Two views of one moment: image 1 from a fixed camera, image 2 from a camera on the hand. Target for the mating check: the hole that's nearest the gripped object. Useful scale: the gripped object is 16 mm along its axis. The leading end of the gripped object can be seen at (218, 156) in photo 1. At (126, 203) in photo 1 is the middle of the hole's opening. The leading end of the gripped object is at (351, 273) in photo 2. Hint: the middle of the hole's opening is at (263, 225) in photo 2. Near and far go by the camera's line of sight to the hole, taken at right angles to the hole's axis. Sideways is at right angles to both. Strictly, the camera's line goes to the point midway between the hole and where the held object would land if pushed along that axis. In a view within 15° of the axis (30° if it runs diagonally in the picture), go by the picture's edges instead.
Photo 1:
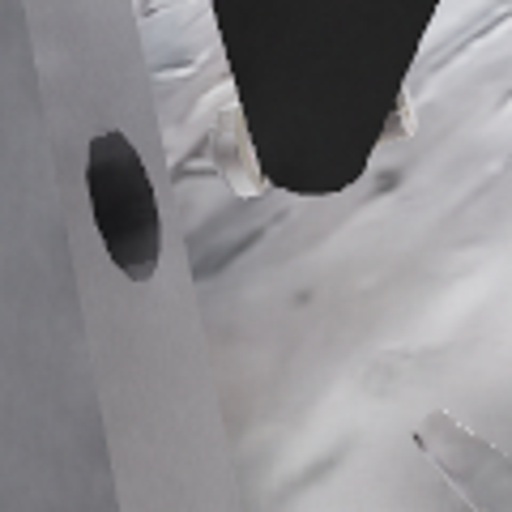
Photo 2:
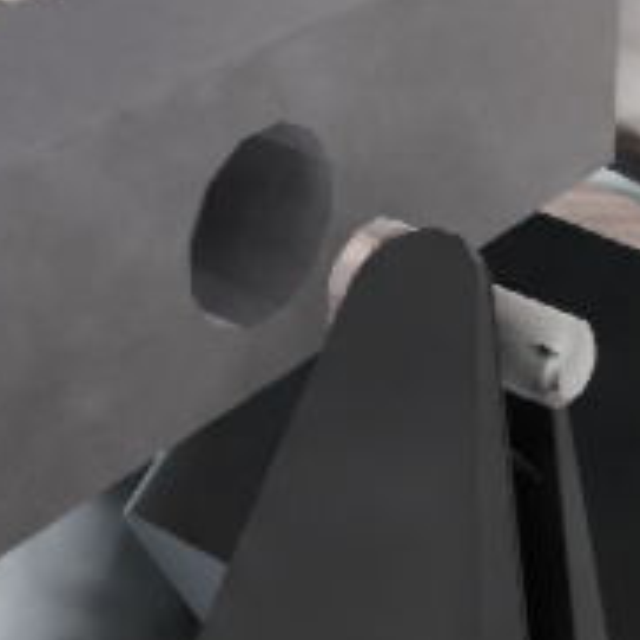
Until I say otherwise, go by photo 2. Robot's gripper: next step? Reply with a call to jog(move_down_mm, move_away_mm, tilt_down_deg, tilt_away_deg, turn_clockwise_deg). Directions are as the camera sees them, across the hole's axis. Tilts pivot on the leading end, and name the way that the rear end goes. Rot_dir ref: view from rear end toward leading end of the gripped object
jog(-0.6, 1.7, 0, -1, 0)
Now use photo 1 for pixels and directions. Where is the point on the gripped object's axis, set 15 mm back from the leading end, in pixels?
(398, 107)
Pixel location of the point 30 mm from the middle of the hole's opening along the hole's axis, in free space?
(488, 102)
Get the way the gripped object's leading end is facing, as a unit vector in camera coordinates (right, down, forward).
[-0.93, 0.27, 0.26]
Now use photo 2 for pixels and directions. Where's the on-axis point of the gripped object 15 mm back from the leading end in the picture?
(564, 362)
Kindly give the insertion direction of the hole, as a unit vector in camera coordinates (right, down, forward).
[-0.79, -0.19, 0.58]
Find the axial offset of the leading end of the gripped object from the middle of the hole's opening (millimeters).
8.5 mm
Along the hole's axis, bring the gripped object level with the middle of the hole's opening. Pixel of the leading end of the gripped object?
(244, 228)
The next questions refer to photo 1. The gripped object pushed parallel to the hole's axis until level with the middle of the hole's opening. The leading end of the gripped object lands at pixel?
(124, 183)
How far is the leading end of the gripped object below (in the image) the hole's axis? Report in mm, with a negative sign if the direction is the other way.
-1.6
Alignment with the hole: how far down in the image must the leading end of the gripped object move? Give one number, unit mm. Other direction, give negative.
1.6
